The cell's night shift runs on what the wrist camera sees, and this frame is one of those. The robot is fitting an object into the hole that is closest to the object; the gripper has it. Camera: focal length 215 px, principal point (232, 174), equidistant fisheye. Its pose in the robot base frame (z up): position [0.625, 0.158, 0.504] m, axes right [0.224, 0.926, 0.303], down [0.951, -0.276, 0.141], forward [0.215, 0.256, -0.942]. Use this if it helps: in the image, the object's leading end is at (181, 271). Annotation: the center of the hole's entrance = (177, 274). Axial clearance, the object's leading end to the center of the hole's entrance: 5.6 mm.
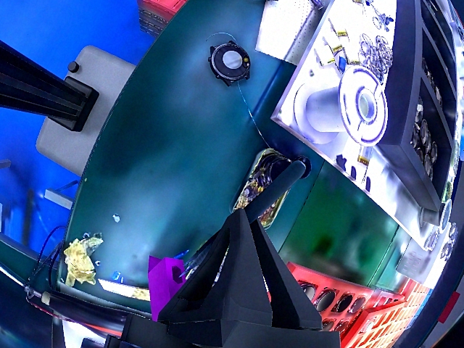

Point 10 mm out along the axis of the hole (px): (182, 270)

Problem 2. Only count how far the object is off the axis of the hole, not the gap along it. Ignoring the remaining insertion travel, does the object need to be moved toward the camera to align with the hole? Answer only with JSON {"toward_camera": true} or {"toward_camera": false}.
{"toward_camera": true}

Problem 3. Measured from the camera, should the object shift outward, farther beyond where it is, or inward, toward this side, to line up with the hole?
Inward

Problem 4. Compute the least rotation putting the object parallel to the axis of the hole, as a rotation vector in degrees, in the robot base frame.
[-2, 0, -2]

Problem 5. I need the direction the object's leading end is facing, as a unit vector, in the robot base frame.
[0.59, -0.62, -0.51]
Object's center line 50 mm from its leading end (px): (211, 246)

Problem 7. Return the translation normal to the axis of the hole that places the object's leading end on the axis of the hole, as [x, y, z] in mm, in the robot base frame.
[-0.2, -1.2, 1.3]

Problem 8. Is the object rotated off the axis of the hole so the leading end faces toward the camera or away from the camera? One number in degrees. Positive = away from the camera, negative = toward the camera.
2

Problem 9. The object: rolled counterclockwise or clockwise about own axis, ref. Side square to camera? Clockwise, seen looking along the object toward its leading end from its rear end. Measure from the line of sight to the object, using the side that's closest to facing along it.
Counterclockwise
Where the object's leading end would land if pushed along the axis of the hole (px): (178, 273)
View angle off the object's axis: 35°
